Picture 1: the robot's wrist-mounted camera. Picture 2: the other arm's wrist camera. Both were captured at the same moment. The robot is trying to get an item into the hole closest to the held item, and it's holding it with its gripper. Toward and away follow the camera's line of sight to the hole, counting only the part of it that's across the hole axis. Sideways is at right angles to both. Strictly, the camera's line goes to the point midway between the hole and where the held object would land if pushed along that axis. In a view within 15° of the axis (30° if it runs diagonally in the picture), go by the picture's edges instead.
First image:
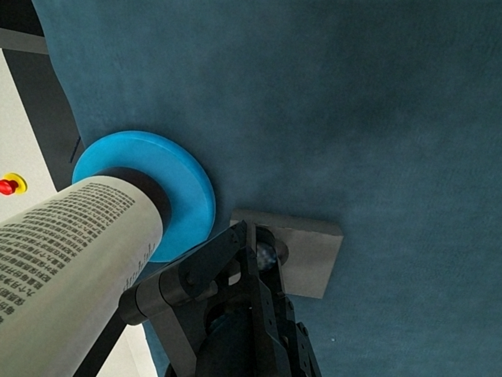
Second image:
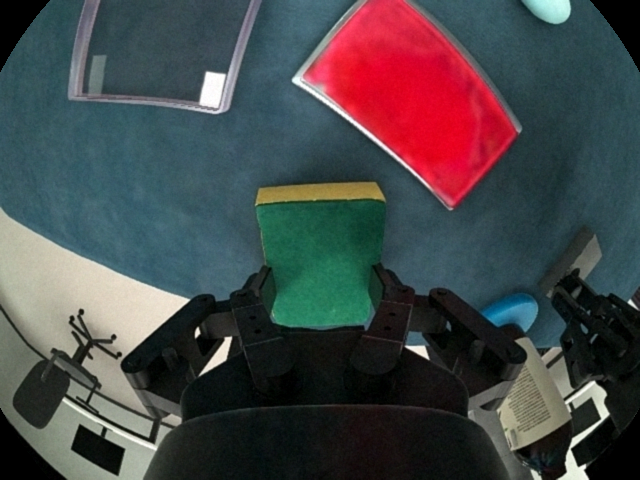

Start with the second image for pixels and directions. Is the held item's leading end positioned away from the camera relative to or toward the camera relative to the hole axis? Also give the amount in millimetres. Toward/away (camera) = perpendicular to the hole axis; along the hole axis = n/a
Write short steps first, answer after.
The second image: leading end at (563, 285), hole at (571, 279)
The first image: leading end at (256, 241), hole at (268, 253)
Let g be the gap along the axis, d the offset away from the second image's camera, and s the offset downward in the second image
s ≈ 11.1 mm
In the second image it looks -2.7 mm out along the axis: 0.93 g + 0.36 d - 0.01 s = -2.7
In the first image it looks -8.6 mm out along the axis: 0.63 g + 0.77 d - 0.09 s = -8.6
Solving: g = 1.5 mm, d = -11.1 mm
Final answer: toward, 11.1 mm
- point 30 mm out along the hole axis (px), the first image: (268, 282)
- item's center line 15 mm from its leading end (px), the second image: (571, 293)
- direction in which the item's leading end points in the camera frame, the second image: [-0.04, -0.52, 0.85]
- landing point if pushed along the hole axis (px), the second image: (562, 284)
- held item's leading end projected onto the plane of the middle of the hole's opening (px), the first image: (256, 240)
